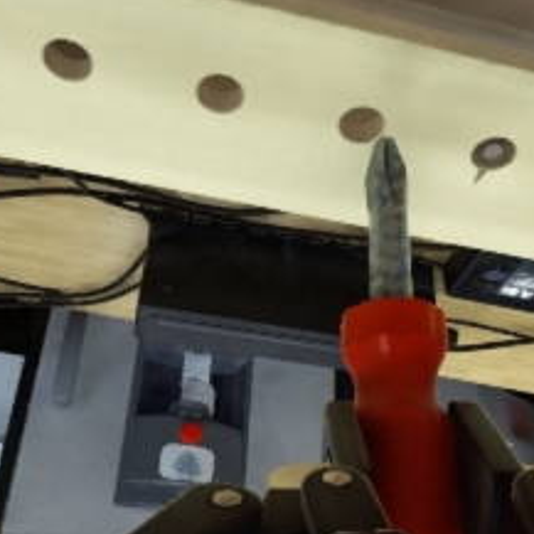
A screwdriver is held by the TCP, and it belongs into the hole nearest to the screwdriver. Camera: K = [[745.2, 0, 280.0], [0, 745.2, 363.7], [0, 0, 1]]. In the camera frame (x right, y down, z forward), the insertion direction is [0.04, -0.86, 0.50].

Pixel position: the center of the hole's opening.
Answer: [361, 125]
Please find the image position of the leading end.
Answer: [384, 139]
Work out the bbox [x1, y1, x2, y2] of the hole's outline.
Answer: [339, 108, 383, 142]
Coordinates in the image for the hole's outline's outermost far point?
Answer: [362, 142]
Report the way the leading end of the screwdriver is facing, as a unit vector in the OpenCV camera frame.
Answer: [0.02, -0.93, 0.36]
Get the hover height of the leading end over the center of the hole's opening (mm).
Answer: 12
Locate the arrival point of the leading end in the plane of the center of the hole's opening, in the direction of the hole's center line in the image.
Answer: [383, 109]
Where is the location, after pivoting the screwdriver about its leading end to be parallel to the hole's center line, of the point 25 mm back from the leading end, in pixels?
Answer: [388, 211]
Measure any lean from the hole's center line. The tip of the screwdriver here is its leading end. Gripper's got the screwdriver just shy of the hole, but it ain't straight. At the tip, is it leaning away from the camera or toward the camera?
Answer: Toward
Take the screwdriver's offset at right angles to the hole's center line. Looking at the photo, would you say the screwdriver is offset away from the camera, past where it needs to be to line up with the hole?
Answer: No
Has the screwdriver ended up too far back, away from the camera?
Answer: No
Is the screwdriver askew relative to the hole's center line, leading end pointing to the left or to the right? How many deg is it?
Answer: 0°
